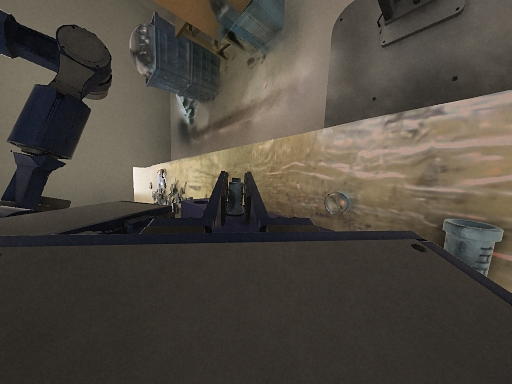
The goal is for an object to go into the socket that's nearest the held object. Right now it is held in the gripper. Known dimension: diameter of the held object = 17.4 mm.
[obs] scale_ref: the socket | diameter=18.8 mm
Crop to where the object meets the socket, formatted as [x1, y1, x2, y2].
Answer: [190, 140, 290, 240]
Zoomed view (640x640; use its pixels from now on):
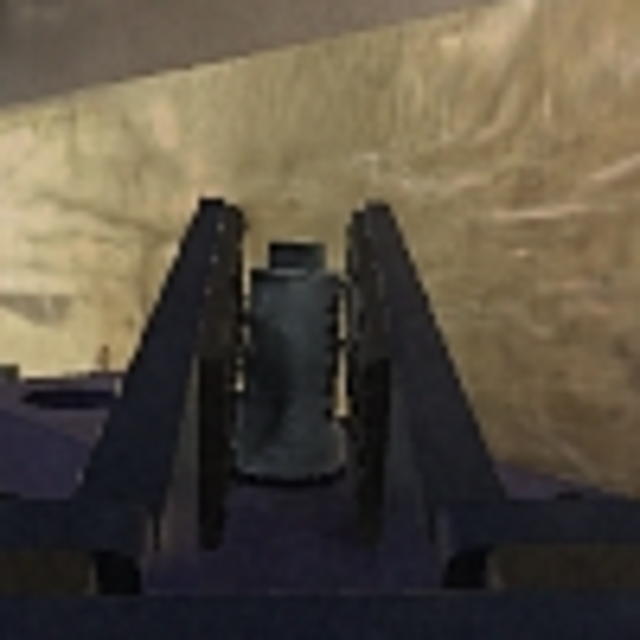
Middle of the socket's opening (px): (284, 471)
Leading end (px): (285, 460)
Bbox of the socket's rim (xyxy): [221, 454, 347, 490]
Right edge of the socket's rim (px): (347, 473)
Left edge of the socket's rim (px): (220, 468)
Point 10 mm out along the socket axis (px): (288, 406)
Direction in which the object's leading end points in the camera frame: [-0.08, 0.98, 0.18]
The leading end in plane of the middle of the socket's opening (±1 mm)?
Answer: Yes
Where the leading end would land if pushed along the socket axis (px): (285, 465)
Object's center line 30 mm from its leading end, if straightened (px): (296, 264)
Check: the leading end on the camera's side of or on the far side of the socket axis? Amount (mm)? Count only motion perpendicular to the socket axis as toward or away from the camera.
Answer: Unclear from this view: probably between 2.0 mm to the camera's side and 13.0 mm to the far side. I'd look again from closer, or from another side.
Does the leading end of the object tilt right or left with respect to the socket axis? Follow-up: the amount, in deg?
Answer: 0°
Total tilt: 2°
